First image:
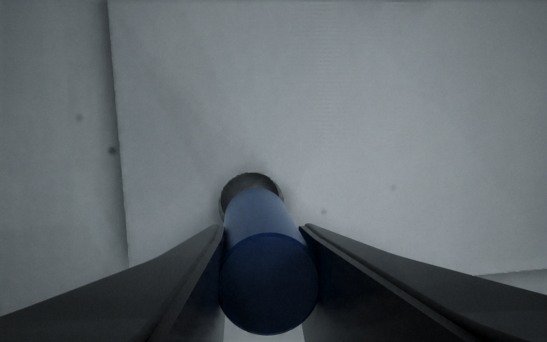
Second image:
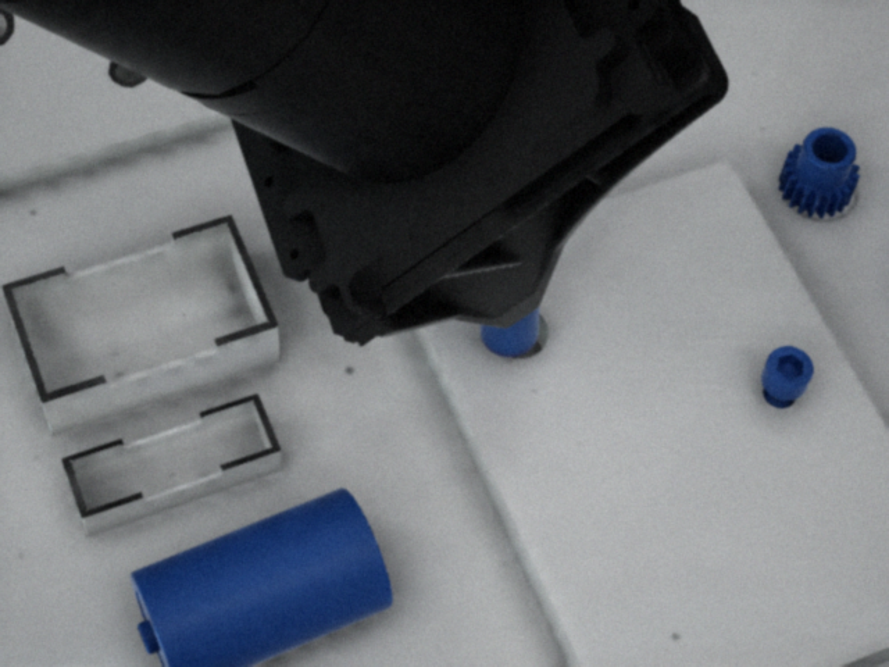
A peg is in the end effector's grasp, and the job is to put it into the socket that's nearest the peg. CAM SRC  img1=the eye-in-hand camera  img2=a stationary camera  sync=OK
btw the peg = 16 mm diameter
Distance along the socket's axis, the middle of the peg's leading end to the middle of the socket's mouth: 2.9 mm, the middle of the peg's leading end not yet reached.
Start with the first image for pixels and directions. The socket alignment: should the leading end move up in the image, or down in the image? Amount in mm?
Up, 3.2 mm
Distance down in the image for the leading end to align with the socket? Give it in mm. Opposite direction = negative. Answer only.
-3.2
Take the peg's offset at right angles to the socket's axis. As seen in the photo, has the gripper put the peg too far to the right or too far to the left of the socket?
It has put it too far to the right.
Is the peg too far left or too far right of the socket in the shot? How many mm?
Right, 1.1 mm
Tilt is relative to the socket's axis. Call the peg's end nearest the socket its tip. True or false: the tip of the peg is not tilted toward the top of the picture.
False
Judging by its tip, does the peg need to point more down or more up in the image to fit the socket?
down
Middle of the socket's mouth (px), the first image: (251, 205)
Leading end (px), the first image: (256, 218)
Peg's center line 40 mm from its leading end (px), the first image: (265, 266)
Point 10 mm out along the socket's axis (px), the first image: (252, 209)
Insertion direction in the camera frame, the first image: [-0.08, -0.03, 1.00]
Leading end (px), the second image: (509, 332)
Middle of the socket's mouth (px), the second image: (518, 331)
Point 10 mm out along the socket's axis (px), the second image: (521, 312)
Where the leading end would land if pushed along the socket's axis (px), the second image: (508, 337)
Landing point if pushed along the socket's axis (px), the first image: (255, 217)
